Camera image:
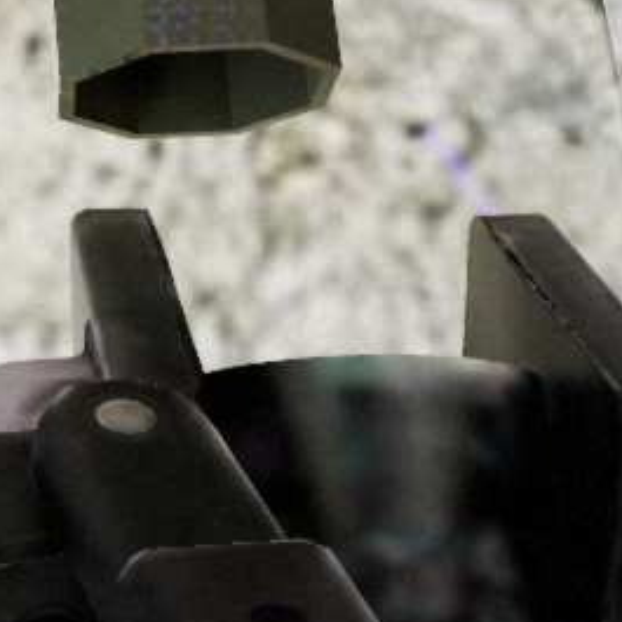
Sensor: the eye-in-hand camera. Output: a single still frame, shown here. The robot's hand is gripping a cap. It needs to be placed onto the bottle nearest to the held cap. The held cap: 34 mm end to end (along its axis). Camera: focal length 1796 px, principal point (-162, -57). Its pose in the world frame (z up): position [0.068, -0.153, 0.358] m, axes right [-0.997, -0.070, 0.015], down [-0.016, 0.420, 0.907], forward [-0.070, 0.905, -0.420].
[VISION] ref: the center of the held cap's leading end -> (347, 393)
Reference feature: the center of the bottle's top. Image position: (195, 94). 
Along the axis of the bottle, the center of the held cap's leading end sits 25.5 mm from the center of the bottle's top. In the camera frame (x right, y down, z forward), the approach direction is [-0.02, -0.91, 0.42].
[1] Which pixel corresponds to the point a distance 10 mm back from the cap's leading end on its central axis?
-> (361, 518)
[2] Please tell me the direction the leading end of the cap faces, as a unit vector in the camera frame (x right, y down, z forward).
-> [0.01, -0.91, 0.42]
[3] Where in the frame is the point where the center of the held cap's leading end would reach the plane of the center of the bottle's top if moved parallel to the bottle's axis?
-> (309, 105)
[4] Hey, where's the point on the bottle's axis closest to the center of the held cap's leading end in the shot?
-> (226, 387)
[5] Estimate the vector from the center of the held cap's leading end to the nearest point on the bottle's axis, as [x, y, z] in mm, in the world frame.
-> [11.0, -2.5, 0.0]
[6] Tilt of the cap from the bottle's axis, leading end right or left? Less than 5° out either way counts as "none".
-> none
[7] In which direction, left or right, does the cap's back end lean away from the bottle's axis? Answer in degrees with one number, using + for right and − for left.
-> -1
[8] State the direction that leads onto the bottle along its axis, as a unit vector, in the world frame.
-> [0.00, 0.00, -1.00]
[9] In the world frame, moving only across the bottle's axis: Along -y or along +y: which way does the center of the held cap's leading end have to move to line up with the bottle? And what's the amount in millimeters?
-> 2.5 mm -y
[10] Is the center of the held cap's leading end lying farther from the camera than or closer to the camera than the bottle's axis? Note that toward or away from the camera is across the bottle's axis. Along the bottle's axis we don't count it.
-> Farther
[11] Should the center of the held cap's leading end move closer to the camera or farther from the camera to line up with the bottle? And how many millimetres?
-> 5.8 mm closer
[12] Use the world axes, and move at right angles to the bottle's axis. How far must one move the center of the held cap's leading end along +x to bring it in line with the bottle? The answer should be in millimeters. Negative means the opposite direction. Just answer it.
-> 11.0
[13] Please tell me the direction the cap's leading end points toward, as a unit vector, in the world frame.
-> [-0.02, 0.00, -1.00]
